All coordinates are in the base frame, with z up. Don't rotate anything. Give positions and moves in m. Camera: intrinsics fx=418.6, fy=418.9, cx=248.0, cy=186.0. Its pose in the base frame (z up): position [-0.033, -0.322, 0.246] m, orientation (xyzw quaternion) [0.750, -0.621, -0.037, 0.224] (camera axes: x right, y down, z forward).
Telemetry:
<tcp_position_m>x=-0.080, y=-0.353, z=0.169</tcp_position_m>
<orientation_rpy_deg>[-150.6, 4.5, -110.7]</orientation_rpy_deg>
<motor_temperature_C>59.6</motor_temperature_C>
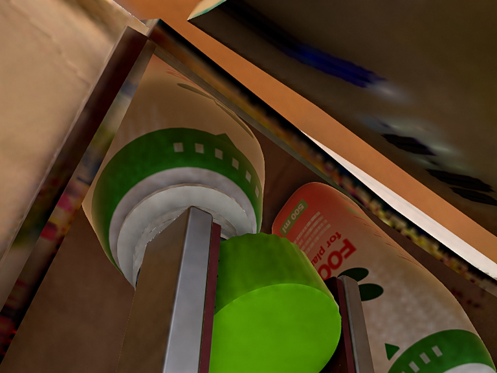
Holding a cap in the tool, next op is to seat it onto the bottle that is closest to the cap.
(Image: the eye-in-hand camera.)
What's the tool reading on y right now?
-0.353
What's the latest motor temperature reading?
59.6 C
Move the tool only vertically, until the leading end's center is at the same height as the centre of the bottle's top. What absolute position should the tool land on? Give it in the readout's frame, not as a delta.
x=-0.080, y=-0.353, z=0.166
